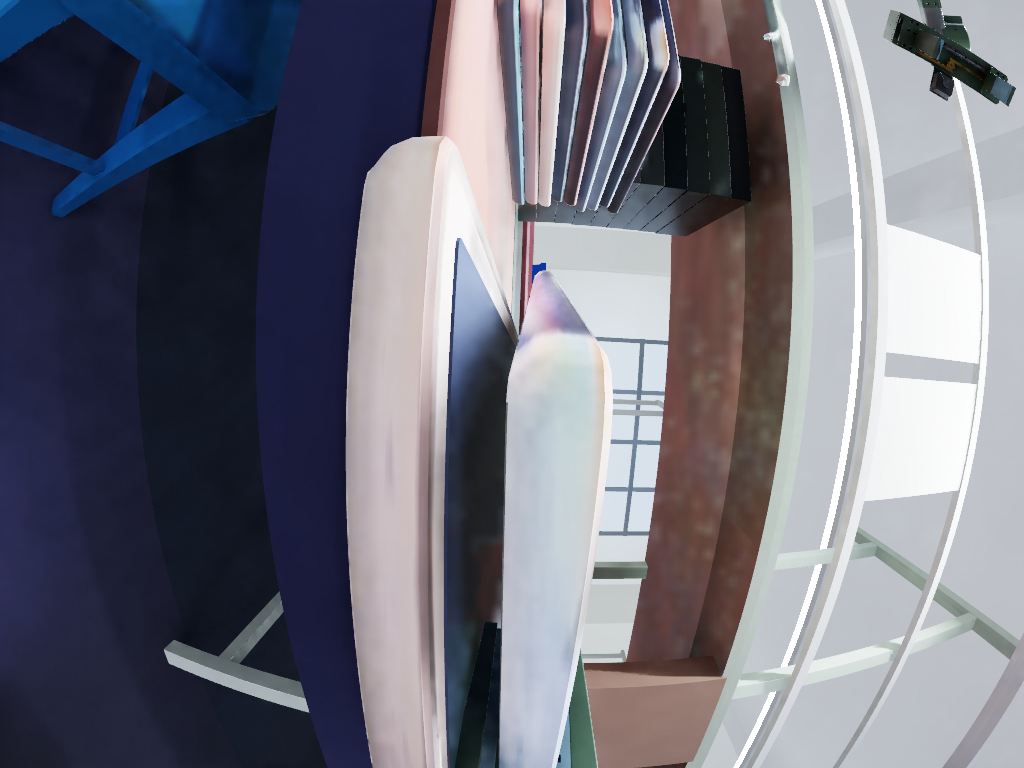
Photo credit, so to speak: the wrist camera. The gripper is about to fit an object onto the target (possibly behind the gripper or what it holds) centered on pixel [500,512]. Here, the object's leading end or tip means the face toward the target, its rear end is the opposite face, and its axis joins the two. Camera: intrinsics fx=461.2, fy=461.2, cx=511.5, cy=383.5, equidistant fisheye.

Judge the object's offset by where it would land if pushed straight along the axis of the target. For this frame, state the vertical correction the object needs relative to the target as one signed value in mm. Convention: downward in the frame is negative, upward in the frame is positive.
-15 mm
